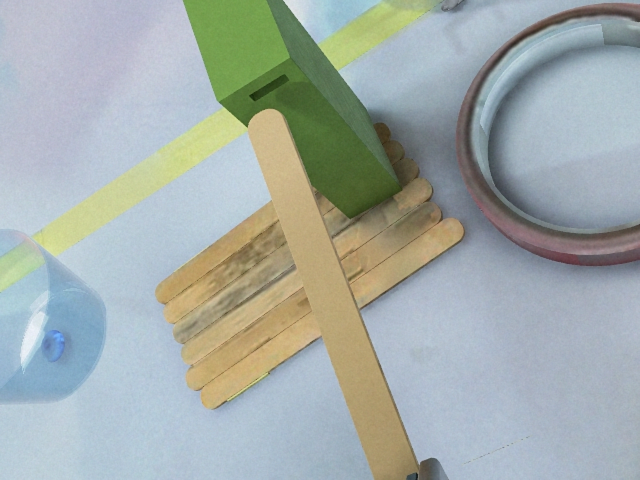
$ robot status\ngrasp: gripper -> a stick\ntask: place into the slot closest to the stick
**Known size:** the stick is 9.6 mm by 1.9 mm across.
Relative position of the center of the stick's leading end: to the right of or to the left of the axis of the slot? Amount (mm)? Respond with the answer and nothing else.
Left, 4 mm

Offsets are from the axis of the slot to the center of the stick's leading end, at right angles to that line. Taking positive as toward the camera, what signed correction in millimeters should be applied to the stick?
-9 mm

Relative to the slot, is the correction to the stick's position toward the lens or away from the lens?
Away from the lens

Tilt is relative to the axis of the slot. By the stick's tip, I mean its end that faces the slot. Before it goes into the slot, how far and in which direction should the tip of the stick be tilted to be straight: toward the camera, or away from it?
11° away from the camera

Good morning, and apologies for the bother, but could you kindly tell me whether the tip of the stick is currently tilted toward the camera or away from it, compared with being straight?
Toward

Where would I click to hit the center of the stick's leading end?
(261, 112)

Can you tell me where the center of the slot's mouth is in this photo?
(269, 87)

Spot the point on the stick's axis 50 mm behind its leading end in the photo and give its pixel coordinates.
(335, 308)

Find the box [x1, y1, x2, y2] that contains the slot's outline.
[248, 73, 290, 101]

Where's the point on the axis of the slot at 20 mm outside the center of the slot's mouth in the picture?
(292, 148)

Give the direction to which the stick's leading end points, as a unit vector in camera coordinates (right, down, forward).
[-0.34, -0.90, 0.28]

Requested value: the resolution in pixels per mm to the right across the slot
3.9

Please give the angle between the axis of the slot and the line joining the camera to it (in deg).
50°

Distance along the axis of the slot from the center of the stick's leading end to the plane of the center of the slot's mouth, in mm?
14 mm

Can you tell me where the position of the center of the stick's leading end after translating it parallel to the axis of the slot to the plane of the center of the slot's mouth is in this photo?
(246, 71)

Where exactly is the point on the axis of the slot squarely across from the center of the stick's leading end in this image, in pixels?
(284, 128)

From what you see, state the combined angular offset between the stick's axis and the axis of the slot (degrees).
11°
